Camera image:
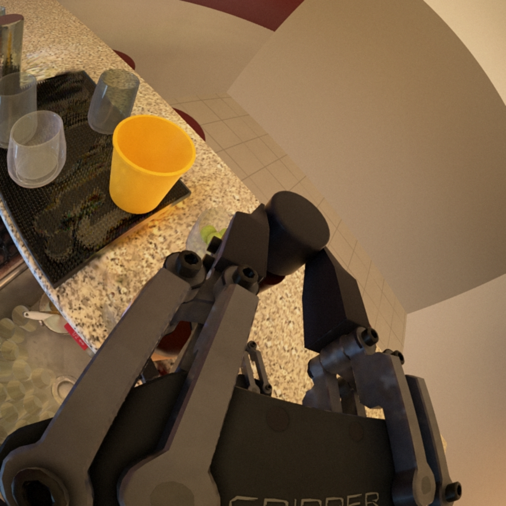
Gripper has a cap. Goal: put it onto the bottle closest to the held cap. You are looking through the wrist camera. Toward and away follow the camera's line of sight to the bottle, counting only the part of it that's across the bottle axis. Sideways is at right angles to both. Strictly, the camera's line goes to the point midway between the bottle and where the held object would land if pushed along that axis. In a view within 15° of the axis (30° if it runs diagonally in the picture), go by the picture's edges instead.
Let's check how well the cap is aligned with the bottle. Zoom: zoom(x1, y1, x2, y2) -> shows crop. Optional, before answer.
zoom(190, 180, 330, 320)
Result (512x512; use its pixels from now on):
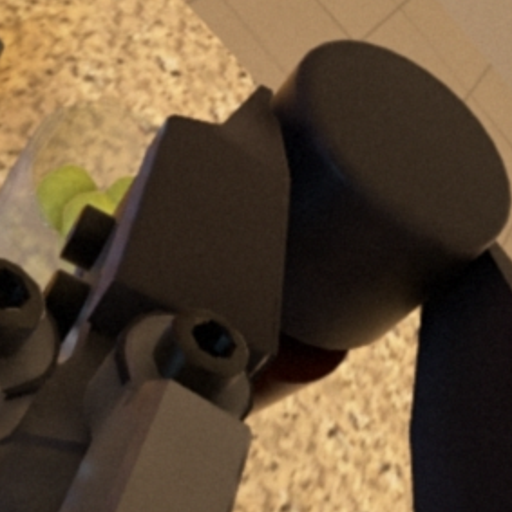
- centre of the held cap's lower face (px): [306, 246]
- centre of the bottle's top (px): [280, 280]
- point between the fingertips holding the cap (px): [358, 151]
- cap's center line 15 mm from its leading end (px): [371, 178]
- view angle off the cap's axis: 50°
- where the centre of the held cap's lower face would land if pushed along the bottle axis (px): [291, 256]
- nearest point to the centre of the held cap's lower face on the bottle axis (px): [295, 270]
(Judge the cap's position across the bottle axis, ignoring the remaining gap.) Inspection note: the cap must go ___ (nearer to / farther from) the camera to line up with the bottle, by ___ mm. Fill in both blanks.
Nearer to, 4.3 mm
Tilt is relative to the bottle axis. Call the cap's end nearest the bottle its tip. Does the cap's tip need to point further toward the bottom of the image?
No
